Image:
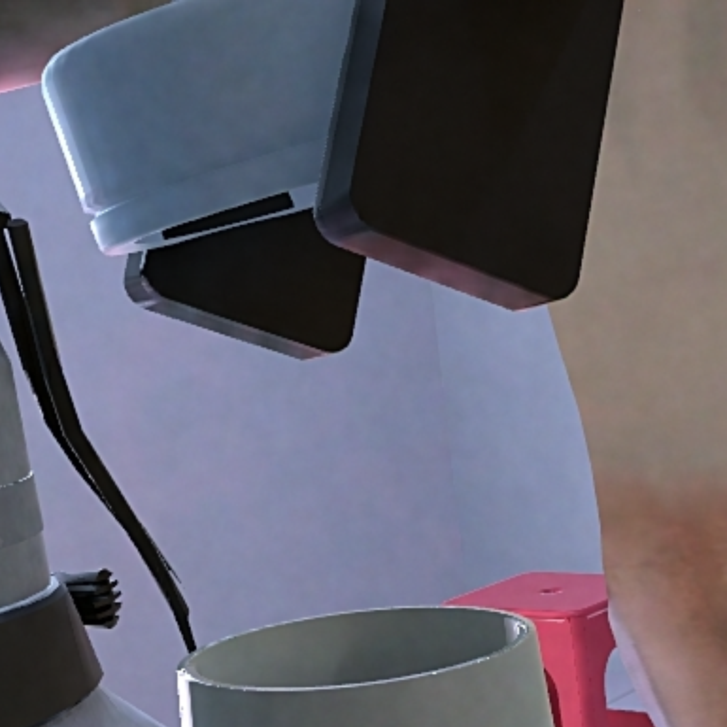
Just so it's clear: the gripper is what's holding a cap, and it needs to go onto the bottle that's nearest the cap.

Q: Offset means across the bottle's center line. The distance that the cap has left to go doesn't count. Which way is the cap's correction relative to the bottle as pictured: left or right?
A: Left

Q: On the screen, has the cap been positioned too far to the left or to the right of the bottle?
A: It has been positioned too far to the right.

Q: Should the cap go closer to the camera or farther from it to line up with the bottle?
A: Closer

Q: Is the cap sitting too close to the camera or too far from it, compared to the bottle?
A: Too far

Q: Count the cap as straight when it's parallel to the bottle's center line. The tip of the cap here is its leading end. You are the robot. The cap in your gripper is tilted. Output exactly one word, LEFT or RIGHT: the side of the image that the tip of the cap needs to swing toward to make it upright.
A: LEFT
